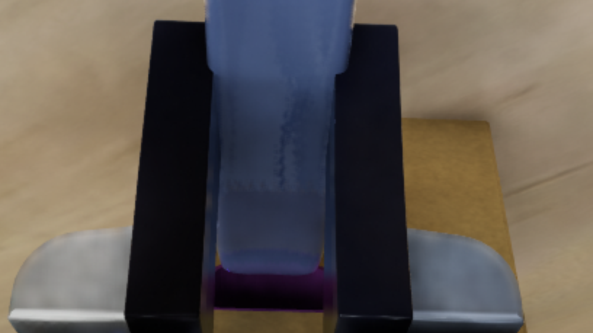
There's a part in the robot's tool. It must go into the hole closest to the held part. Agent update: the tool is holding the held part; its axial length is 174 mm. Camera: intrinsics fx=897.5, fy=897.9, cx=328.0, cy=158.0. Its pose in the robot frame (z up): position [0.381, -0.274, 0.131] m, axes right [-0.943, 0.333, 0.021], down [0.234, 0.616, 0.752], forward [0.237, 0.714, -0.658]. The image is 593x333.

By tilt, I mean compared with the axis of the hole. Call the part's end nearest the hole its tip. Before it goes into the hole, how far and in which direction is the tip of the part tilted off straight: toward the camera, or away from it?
14° away from the camera
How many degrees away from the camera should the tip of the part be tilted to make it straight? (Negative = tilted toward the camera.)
-14°
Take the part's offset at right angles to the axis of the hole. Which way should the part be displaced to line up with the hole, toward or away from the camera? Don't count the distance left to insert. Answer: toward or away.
toward
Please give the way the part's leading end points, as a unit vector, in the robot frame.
[0.38, 0.89, -0.24]
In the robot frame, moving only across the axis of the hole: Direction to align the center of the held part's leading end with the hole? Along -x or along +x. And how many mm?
-x, 0.4 mm
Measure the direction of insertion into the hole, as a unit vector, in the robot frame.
[0.39, 0.92, 0.00]
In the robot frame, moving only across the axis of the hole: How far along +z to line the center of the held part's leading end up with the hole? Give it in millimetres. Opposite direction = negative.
+1.5
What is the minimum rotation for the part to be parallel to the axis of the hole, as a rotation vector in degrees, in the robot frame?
[13, -5, 0]
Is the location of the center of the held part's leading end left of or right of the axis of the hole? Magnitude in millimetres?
left, 0.4 mm
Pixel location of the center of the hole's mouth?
[271, 283]
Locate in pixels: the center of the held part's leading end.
[269, 268]
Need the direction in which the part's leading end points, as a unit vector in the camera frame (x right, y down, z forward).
[-0.07, 0.46, 0.88]
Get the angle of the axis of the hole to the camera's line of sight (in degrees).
33 deg
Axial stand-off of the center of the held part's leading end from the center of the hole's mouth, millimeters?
2.6 mm
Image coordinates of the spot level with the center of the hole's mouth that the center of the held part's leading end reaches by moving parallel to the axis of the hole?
[269, 276]
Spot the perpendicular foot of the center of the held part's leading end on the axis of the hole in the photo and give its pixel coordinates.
[271, 276]
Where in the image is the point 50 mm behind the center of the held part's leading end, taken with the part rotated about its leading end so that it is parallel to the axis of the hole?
[275, 70]
